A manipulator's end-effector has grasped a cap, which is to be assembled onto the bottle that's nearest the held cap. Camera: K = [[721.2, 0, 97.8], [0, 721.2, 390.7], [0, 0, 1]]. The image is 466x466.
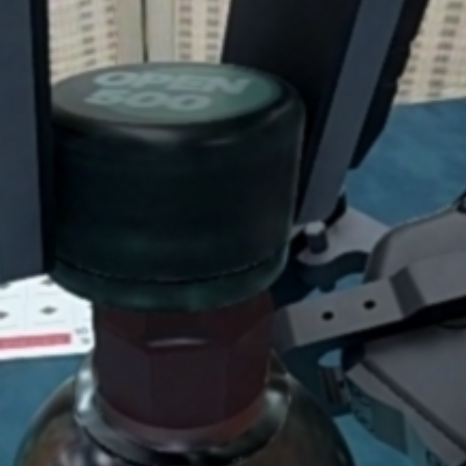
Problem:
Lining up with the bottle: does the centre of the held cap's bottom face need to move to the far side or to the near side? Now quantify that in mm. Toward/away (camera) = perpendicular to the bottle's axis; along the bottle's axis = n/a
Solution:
far side, 1.0 mm
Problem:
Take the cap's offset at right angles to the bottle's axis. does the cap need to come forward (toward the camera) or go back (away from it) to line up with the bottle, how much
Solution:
back, 1.0 mm
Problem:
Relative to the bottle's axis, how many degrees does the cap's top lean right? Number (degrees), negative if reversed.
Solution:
+2
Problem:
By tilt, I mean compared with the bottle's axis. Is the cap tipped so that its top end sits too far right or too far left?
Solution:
right
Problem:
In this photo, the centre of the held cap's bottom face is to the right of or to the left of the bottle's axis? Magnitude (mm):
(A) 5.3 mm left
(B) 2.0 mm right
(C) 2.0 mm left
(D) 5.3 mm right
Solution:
C
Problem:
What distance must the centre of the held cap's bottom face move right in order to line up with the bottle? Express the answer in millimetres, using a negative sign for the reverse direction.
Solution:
+2.0
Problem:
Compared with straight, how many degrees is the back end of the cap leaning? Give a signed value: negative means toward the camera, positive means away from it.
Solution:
+10°
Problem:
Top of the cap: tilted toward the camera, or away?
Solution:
Away
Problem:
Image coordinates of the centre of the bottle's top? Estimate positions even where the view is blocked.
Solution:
(178, 291)
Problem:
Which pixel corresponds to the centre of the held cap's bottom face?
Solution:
(161, 252)
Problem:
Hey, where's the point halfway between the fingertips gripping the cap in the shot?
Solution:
(142, 166)
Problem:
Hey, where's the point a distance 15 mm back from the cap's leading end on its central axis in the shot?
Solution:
(163, 127)
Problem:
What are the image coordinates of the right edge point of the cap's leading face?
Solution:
(285, 252)
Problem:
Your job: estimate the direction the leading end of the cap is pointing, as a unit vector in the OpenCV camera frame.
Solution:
[0.04, 0.80, 0.60]
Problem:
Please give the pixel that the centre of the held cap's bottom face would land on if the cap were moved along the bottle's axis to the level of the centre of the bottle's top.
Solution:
(163, 296)
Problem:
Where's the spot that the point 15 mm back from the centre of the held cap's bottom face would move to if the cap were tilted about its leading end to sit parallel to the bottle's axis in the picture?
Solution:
(158, 137)
